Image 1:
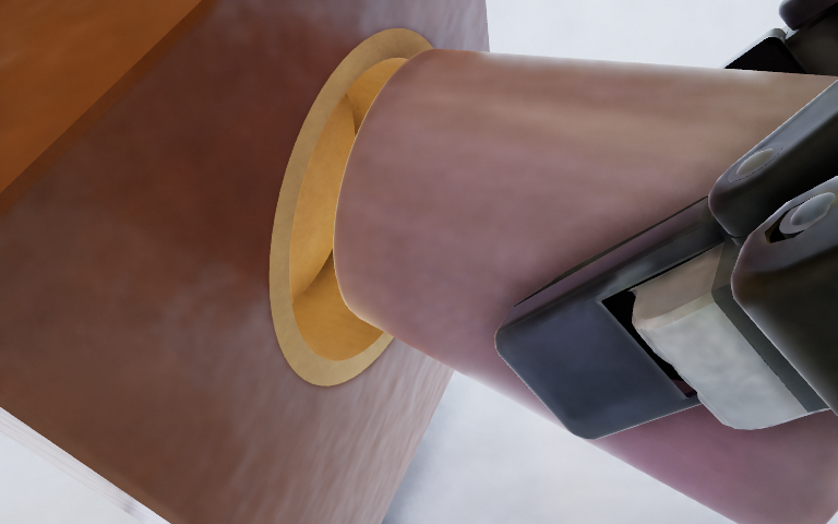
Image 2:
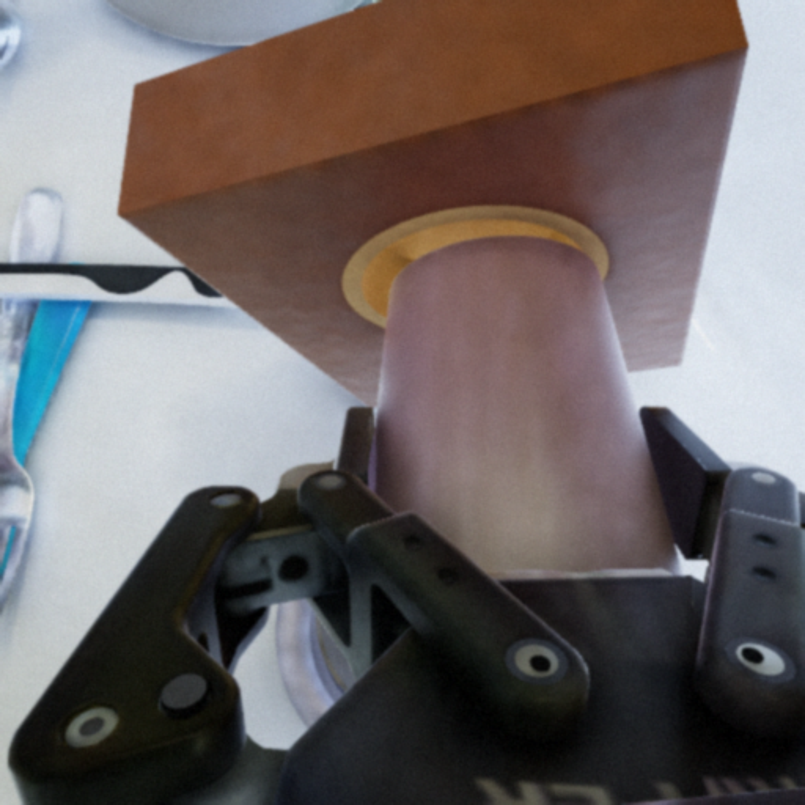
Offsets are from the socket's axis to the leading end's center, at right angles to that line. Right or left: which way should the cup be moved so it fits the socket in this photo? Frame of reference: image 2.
left

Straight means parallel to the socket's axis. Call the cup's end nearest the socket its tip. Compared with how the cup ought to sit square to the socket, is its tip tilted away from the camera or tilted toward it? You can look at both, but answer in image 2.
Toward it

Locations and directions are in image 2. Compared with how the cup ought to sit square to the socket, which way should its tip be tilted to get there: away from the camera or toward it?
Away from the camera

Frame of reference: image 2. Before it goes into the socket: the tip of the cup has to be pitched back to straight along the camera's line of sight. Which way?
Away from the lens

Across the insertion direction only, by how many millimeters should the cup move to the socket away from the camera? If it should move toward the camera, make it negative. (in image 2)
+4.1 mm

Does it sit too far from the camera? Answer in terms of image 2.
No.
